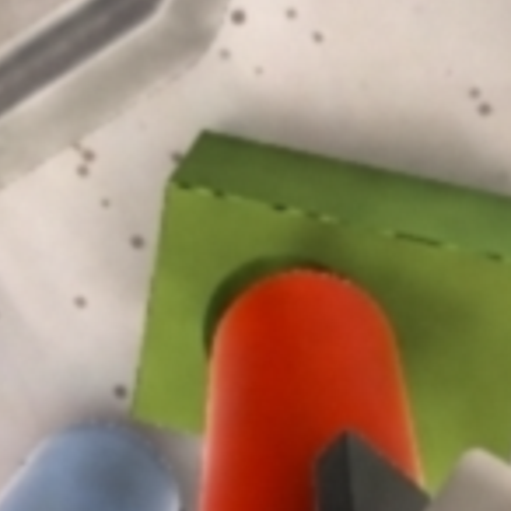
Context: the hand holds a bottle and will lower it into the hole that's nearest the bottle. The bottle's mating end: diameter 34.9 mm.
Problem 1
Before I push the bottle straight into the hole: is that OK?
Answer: No. Swing the bottle's tail end 10 degrees left and 4 degrees away from the camera, pivoting on its leading end. Move the bottle 3.6 mm left and 7.1 mm away from the camera. Then guide it straight in.

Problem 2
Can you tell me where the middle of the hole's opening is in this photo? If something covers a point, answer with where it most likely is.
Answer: [288, 339]

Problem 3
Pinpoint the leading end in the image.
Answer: [303, 355]

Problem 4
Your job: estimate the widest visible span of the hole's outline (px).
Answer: 178 px

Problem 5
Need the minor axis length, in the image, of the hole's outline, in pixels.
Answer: 162 px

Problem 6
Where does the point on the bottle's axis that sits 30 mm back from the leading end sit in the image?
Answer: [311, 444]

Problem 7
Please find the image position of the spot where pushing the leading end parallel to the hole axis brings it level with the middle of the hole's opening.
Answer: [315, 314]

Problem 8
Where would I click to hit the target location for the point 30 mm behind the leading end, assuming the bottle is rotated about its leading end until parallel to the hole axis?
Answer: [278, 446]
